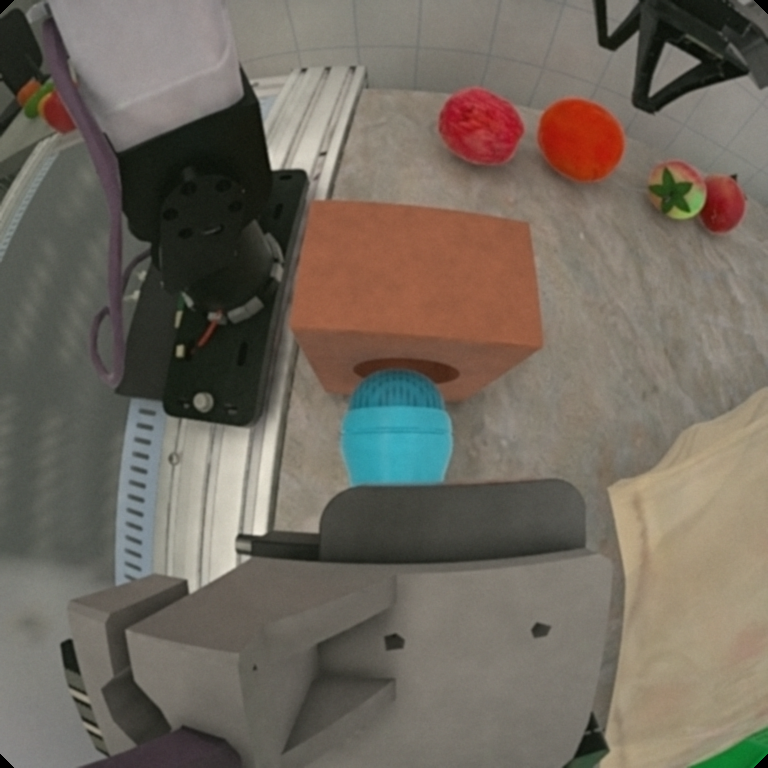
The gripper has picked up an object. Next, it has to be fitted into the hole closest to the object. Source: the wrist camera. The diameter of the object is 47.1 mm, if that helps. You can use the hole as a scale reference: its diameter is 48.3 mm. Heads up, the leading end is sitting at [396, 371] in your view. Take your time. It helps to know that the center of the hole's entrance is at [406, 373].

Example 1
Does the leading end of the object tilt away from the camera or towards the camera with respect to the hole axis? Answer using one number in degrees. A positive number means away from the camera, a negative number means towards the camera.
0
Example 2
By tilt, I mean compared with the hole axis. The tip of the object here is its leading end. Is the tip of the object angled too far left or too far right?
Too far left
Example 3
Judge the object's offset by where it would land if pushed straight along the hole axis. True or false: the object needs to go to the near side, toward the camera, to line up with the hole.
False
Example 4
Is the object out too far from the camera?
No
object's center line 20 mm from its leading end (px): [396, 416]
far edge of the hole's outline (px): [405, 385]
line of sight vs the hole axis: 76 degrees
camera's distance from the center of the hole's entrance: 16.5 cm
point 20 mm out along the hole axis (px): [404, 417]
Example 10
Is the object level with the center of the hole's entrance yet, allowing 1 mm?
yes
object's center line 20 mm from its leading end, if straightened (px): [394, 416]
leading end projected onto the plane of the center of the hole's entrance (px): [396, 370]
